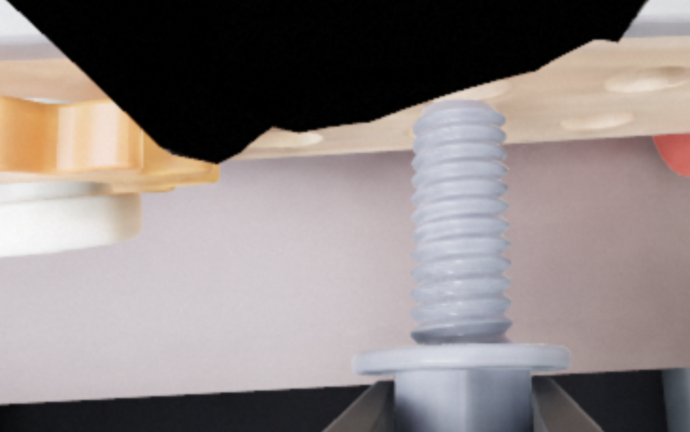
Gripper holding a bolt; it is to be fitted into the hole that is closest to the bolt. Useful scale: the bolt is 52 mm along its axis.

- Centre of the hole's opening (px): (461, 90)
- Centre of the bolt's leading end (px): (461, 112)
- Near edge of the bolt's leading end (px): (460, 96)
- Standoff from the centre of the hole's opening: 4.9 mm
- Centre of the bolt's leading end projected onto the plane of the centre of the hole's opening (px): (459, 84)
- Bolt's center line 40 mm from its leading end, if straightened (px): (482, 359)
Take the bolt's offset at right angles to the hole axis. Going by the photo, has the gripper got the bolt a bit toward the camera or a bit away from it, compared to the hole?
A bit toward the camera, 3.9 mm.
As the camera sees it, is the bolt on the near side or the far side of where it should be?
the near side
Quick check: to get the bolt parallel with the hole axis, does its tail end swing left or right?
Right
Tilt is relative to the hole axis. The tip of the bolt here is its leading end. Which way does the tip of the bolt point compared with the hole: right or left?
Right
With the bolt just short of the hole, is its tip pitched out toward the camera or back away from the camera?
Back away from the camera
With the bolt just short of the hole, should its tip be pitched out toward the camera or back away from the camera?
Out toward the camera
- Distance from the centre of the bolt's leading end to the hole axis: 3.9 mm
